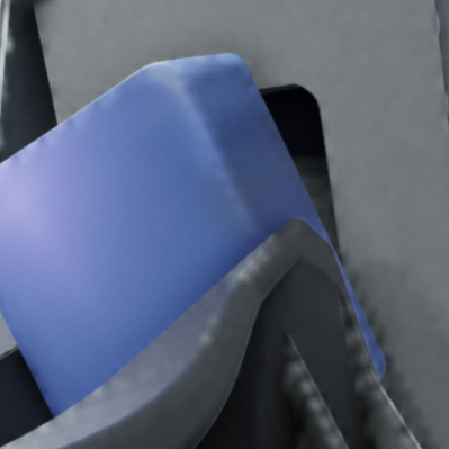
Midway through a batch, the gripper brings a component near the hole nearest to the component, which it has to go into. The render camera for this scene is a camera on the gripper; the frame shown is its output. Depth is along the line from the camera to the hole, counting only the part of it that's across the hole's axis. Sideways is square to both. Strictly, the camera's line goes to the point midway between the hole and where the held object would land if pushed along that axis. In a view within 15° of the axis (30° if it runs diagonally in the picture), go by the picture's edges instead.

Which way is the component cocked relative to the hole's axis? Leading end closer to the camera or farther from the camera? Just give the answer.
Closer
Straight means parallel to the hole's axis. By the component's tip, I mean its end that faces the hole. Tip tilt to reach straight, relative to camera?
6° away from the camera.
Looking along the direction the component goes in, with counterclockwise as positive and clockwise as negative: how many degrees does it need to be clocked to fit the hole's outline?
-16°
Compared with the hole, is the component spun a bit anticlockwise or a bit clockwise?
anticlockwise
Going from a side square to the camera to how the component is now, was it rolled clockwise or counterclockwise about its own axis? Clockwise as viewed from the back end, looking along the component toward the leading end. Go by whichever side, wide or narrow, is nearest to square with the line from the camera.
Clockwise
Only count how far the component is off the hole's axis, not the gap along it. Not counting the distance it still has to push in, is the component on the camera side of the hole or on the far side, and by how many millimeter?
On the camera side, 6 mm.
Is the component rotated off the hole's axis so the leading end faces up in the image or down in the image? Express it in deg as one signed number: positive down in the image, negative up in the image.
-2
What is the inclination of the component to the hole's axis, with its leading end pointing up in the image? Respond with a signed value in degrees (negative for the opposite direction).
2
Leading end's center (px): (207, 256)
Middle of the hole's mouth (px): (223, 246)
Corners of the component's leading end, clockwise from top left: (50, 158), (240, 41), (394, 372), (182, 425)
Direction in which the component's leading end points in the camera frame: [0.45, -0.28, 0.85]
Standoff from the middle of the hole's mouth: 23 mm
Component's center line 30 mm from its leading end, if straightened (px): (148, 292)
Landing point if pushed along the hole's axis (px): (240, 236)
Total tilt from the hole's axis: 6 degrees
